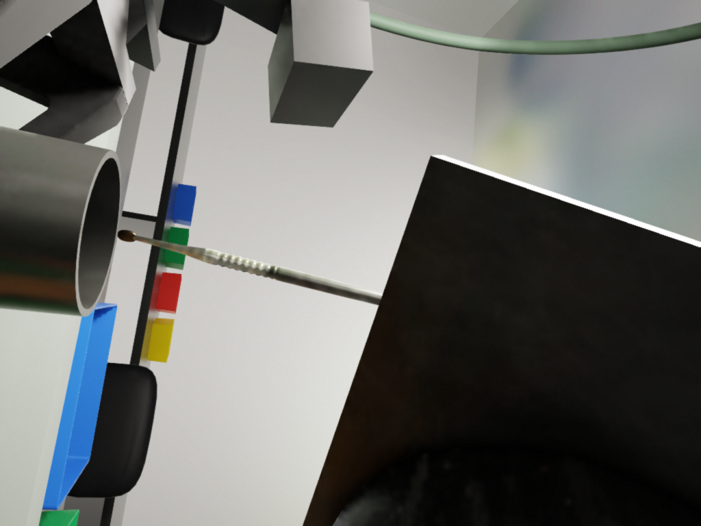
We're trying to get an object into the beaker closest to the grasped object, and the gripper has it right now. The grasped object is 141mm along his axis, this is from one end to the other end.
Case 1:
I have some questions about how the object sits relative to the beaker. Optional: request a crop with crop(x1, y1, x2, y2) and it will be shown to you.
crop(10, 70, 340, 400)
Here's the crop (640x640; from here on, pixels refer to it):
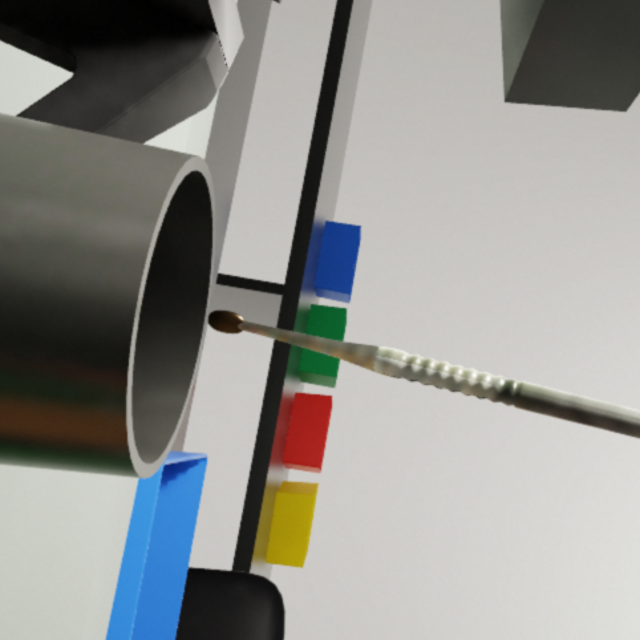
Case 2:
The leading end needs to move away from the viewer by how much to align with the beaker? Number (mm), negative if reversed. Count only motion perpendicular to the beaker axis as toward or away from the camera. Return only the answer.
0
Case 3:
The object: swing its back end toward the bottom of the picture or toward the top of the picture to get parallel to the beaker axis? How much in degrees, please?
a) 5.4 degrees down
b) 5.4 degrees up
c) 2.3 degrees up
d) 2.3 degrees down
b
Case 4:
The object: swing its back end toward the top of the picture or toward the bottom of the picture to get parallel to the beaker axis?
Up
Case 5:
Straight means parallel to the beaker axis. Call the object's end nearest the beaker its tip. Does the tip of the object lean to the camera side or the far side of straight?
It leans to the far side, by 10.4°.
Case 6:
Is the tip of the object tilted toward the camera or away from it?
away
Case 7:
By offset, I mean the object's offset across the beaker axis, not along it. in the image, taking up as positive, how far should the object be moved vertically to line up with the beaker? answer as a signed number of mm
-1 mm
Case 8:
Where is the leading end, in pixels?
[208, 317]
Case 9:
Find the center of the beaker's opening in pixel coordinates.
[176, 317]
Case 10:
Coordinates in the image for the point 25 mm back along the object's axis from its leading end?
[381, 361]
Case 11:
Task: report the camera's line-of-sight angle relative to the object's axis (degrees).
70.3 degrees
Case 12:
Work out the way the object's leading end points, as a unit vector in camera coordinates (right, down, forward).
[-0.96, -0.25, -0.12]
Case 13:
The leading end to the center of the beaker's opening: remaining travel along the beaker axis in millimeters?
4 mm
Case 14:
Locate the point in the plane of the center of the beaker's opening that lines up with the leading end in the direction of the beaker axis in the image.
[178, 313]
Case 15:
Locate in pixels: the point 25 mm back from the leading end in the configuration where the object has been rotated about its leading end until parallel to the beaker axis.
[387, 346]
